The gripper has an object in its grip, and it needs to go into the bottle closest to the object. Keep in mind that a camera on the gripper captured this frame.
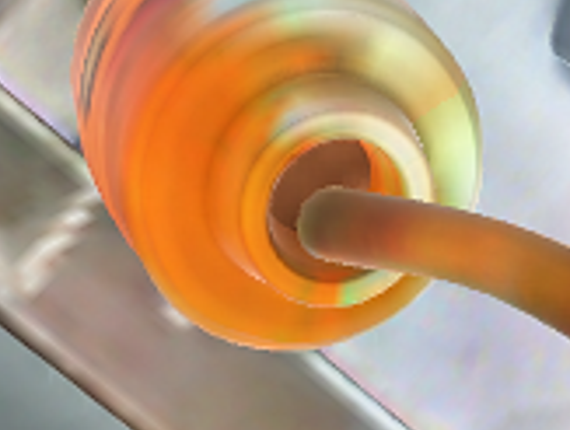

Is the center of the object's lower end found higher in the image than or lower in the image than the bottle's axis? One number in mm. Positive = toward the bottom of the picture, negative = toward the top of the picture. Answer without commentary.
-3.4

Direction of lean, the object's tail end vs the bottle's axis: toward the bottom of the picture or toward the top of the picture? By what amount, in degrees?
Up, 4.2°

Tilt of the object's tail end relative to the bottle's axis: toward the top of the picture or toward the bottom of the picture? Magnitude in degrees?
Up, 4.2°
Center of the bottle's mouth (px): [340, 209]
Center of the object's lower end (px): [329, 221]
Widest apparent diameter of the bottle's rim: 148 px
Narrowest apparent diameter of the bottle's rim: 132 px
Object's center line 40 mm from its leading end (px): [509, 297]
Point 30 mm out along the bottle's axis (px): [399, 288]
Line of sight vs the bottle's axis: 16.9°
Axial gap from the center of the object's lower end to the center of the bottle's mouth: 17.5 mm
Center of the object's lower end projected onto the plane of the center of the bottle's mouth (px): [300, 181]
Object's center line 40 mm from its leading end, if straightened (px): [420, 350]
